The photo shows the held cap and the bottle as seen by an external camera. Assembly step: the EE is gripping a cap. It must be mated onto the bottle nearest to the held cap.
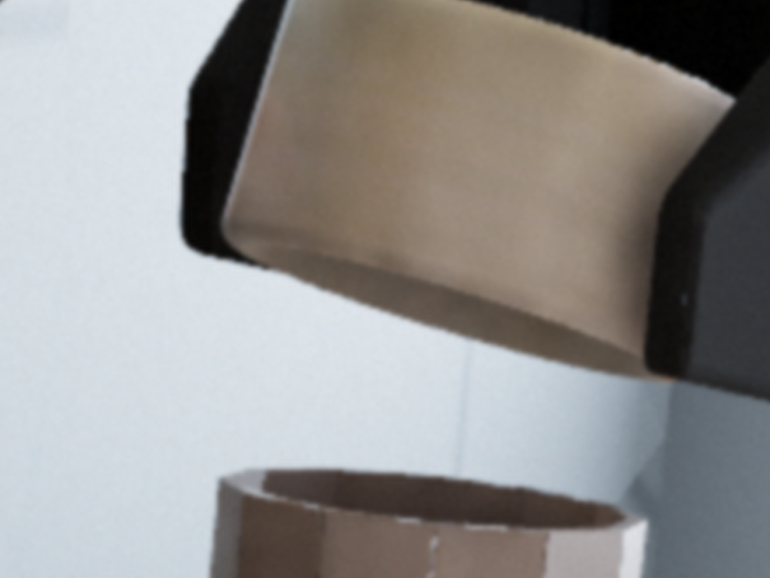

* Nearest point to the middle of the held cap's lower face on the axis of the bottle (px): (450, 314)

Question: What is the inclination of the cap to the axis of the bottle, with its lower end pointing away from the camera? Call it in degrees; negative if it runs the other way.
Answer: -9
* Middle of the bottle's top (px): (433, 497)

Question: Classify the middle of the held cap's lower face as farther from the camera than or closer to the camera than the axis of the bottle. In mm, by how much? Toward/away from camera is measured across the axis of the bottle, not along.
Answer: Hard to tell from this view: probably between 7.0 mm closer and 4.0 mm farther. I'd look again from closer, or from another side.
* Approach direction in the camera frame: [-0.09, 0.99, 0.12]
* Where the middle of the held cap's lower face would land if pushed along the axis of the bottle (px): (437, 497)
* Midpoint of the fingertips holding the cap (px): (426, 228)

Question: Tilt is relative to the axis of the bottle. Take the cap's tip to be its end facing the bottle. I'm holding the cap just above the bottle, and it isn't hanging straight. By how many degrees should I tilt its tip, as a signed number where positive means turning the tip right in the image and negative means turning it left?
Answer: 12°

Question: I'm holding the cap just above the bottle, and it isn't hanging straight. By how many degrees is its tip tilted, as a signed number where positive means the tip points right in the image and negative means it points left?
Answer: -12°
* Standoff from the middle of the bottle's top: 14.7 mm
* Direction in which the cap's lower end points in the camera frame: [-0.29, 0.96, -0.05]
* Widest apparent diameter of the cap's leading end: 495 px
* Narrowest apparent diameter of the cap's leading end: 43 px
